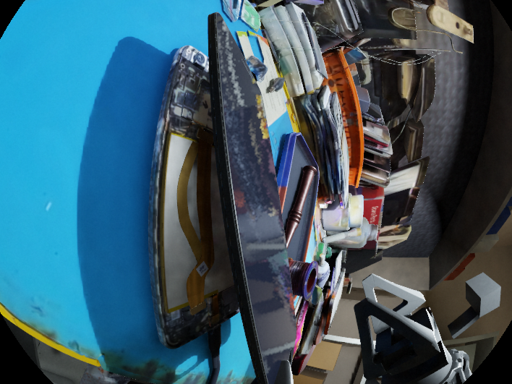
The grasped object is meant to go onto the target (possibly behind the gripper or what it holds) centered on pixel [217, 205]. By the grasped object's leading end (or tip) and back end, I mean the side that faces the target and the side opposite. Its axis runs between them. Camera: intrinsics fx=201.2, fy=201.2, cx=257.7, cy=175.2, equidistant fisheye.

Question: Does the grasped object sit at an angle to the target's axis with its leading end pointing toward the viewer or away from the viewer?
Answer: Toward
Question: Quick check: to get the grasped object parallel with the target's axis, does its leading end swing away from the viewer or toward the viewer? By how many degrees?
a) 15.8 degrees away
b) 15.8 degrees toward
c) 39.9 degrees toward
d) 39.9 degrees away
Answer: a
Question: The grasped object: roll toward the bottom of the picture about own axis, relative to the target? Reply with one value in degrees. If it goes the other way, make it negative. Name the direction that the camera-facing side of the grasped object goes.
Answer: 2.7
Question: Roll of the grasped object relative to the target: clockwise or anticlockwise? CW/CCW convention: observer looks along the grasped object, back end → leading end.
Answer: Anticlockwise
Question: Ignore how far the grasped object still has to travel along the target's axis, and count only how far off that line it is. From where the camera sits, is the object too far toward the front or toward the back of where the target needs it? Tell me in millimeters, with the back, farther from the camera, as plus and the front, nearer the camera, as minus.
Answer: -8.1 mm
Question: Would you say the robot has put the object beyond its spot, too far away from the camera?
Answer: No
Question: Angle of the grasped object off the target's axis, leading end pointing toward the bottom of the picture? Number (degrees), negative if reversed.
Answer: 13.4
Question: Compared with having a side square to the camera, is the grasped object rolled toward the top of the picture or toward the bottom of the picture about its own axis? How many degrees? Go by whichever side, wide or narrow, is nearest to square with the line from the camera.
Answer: Down, 7.5 degrees
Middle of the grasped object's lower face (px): x=261, y=227
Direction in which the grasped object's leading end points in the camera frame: [-0.96, 0.17, 0.22]
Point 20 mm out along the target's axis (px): x=247, y=208
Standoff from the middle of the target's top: 33.4 mm
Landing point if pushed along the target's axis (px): x=205, y=218
